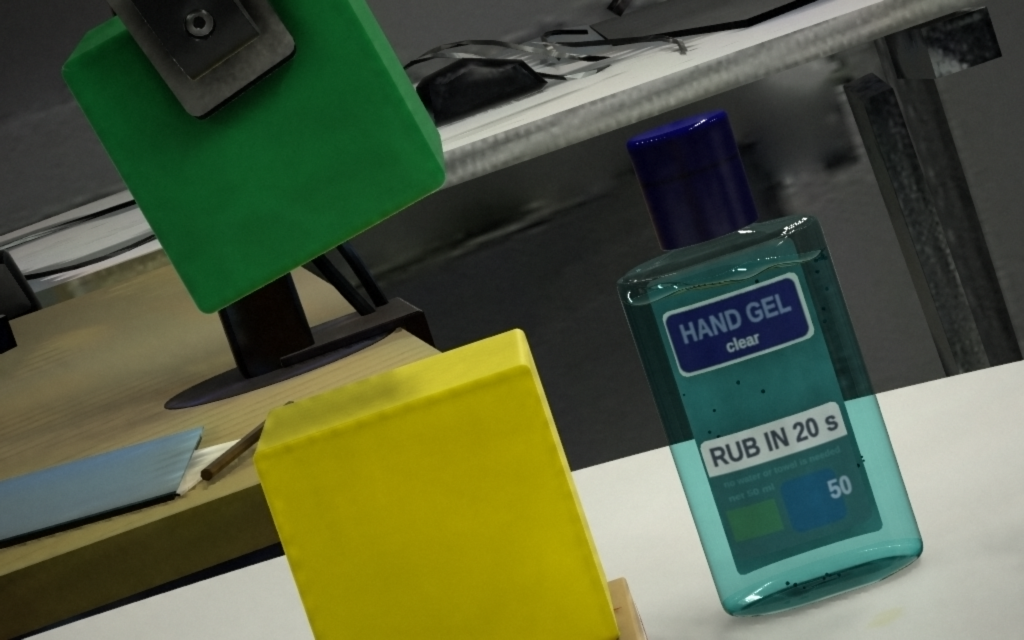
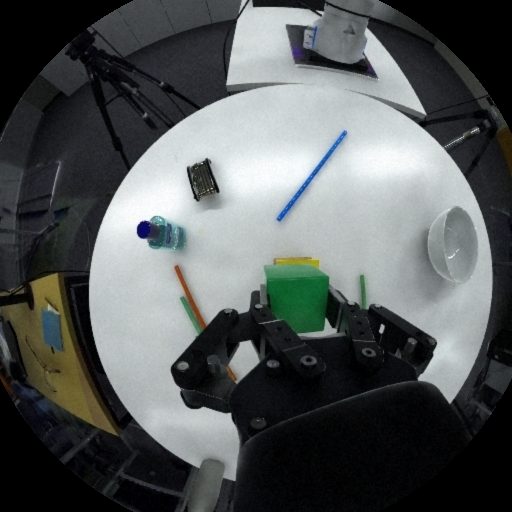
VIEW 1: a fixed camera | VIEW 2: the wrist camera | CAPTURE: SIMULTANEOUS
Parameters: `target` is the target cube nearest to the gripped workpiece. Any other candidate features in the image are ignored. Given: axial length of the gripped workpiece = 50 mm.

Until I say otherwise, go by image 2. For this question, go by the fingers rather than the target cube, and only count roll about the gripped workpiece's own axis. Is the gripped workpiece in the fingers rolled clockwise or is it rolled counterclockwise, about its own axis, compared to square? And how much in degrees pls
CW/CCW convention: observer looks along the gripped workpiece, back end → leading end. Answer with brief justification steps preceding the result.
Across its leading end, its midline runs from (263, 288) to (310, 286)
Square in the fingers, that would run from (263, 287) to (310, 286)
So it's rolled about 1° counterclockwise
Answer: Counterclockwise, 1 degree
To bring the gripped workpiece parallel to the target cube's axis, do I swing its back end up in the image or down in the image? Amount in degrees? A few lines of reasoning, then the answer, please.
Leading end at (287, 287)
50 mm back along its center line: (298, 307)
If it were straight, that would be at (294, 296)
The difference has a component of 11.4 px down in the image
At about 1.26 px/mm, that's 11.4 / 1.26 = 9.0 mm
Its back end leans asin(9.0 / 50) = 10° that way, so its leading end points up in the image
Answer: Up, 10 degrees
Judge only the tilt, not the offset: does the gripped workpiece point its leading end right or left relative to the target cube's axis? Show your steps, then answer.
Leading end at (287, 287)
50 mm back along its center line: (298, 307)
If it were straight, that would be at (294, 296)
The difference has a component of 5.1 px right
At about 1.28 px/mm, that's 5.1 / 1.28 = 4.0 mm
Its back end leans asin(4.0 / 50) = 5° that way, so its leading end points left
Answer: Left
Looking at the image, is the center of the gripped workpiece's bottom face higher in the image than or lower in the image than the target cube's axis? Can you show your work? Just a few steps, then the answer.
Leading end at (287, 287), target cube at (299, 281)
Gap along the axis ≈ 28.6 mm
Pushed straight on, it lands at (284, 283)
Its miss has a component of 2.5 px down in the image
Scale that way ≈ 0.85 px/mm
Offset = 2.5 / 0.85 = 2.9 mm
Answer: Lower
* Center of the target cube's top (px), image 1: (391, 387)
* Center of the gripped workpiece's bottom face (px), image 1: (328, 228)
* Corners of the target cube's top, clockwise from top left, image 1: (264, 410), (523, 324), (529, 362), (249, 455)
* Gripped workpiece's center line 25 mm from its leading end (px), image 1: (259, 108)
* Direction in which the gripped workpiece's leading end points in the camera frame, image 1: [0.48, 0.85, 0.19]
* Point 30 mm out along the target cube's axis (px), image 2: (303, 284)
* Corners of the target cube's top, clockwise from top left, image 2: (277, 260), (319, 259), (319, 301), (278, 303)
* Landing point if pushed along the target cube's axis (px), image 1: (379, 378)
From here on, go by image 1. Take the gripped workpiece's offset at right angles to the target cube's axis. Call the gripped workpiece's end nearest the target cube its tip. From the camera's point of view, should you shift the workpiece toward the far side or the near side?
The near side
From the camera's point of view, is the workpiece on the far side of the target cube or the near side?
The far side
